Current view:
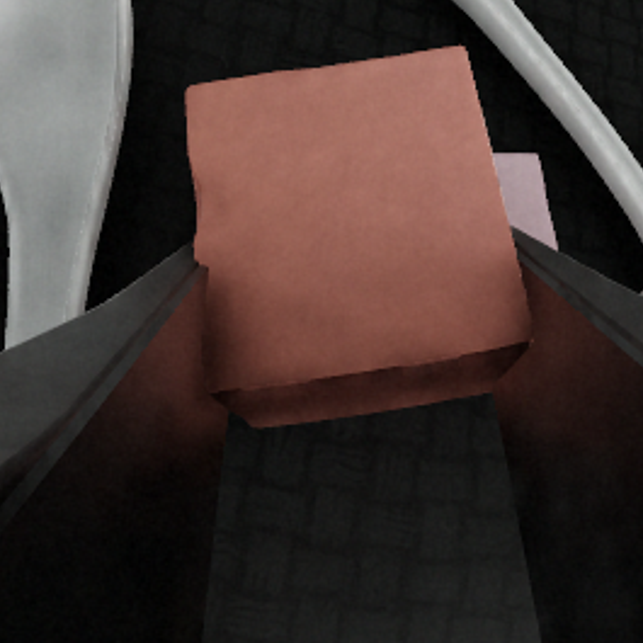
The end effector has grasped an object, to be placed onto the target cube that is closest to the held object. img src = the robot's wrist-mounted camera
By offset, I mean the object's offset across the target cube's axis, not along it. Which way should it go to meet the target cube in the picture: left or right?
Right

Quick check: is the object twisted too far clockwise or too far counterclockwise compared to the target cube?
counterclockwise

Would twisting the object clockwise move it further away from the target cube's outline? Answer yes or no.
No

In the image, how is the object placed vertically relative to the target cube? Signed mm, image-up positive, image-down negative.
-12 mm

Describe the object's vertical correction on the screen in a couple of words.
Move it up

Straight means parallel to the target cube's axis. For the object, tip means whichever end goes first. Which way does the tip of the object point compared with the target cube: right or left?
Right

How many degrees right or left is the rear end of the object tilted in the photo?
20° left.

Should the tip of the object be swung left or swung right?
It should be swung left.

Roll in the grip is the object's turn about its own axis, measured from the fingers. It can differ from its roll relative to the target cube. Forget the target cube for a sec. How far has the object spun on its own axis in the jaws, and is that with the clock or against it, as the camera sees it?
7 degrees against the clock

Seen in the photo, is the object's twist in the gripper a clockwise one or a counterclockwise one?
It's a counterclockwise twist.

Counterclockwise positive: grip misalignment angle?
+7°
